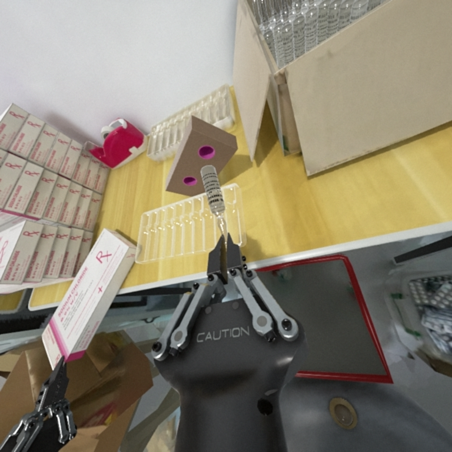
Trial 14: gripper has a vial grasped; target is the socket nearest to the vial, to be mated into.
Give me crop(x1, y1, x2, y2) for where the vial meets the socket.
crop(160, 130, 270, 240)
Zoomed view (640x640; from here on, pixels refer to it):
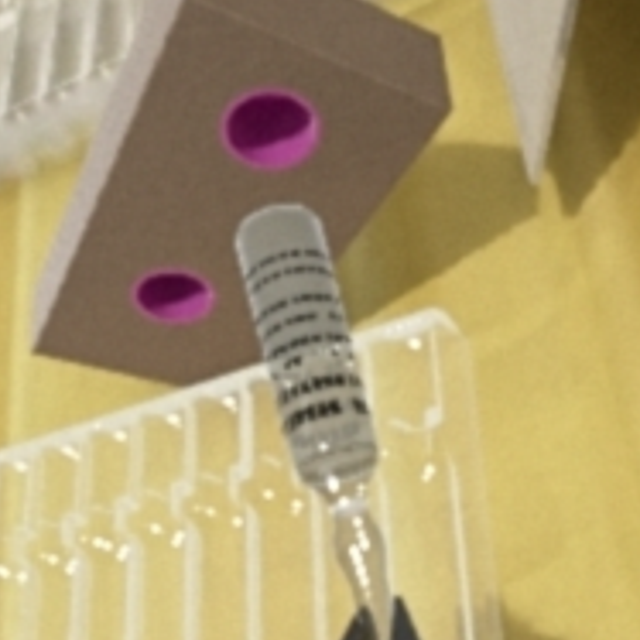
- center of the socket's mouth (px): [271, 130]
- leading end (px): [276, 227]
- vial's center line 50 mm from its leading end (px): [335, 453]
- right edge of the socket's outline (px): [315, 129]
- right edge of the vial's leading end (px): [318, 219]
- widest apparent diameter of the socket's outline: 89 px
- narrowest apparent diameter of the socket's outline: 71 px
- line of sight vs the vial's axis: 61 degrees
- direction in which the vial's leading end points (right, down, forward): [-0.25, -0.95, 0.17]
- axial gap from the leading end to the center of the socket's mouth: 23.9 mm
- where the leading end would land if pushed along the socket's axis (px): [270, 141]
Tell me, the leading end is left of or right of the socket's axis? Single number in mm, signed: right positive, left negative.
-0.3
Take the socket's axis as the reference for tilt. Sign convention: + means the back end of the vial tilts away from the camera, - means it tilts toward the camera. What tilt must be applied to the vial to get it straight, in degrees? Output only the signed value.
-13
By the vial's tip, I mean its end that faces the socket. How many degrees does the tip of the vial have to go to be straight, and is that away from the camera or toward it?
13°, away from the camera
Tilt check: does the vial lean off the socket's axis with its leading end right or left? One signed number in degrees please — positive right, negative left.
-10
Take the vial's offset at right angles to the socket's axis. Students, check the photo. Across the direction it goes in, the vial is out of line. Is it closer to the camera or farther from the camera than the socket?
Farther
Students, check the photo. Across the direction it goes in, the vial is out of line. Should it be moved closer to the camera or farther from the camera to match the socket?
Closer
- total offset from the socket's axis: 2.8 mm
